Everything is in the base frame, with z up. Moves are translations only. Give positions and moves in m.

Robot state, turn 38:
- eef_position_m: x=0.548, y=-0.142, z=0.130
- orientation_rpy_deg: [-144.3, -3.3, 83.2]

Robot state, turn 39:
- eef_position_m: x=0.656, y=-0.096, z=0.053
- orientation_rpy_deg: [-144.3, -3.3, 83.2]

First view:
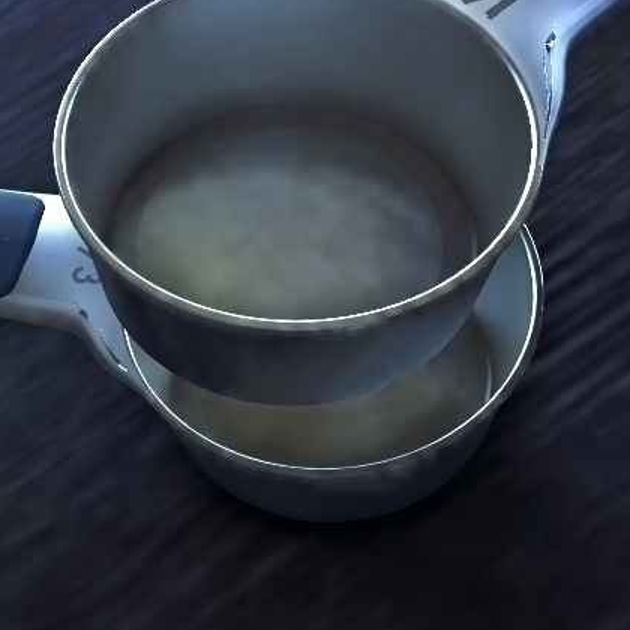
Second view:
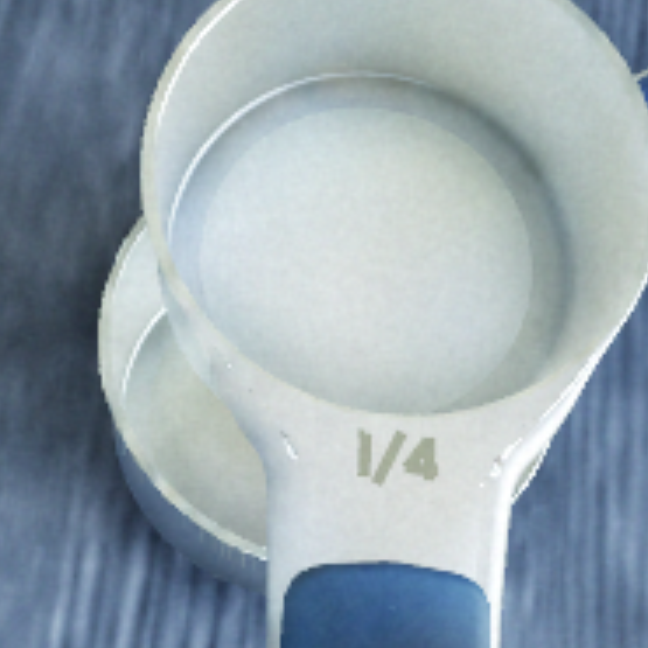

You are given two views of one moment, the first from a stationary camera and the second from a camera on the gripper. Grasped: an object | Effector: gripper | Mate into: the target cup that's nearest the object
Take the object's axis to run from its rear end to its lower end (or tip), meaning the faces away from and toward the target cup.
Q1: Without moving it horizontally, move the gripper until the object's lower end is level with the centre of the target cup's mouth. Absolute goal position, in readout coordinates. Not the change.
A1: x=0.656, y=-0.096, z=0.038

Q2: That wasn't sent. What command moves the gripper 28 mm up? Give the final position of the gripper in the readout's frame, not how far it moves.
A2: x=0.656, y=-0.096, z=0.081

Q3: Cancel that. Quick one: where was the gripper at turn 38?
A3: x=0.548, y=-0.142, z=0.130
